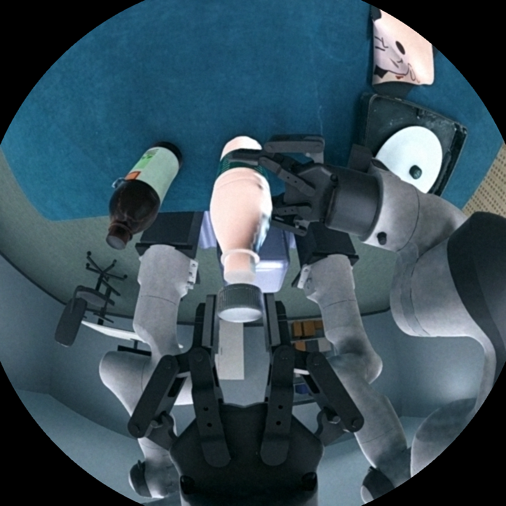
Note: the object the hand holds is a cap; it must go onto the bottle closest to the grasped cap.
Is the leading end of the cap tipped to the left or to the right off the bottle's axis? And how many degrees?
Left, 0.9°
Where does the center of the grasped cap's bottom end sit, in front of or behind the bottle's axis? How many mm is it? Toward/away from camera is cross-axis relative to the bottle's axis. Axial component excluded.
In front, 3.0 mm
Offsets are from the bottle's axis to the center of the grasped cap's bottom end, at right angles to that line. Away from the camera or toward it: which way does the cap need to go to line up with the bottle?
away
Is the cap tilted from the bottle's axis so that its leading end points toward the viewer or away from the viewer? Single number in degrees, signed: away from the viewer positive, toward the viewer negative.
3.1
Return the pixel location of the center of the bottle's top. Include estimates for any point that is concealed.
(239, 277)
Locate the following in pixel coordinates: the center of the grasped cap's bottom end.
(240, 293)
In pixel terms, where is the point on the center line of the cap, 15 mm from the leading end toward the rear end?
(240, 312)
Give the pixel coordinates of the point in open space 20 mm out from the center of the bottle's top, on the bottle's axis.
(239, 301)
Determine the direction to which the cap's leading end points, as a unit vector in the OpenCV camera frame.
[-0.05, -0.78, 0.62]
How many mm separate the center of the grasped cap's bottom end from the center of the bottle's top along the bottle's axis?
14.8 mm
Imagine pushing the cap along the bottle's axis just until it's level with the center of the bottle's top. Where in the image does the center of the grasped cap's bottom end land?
(240, 275)
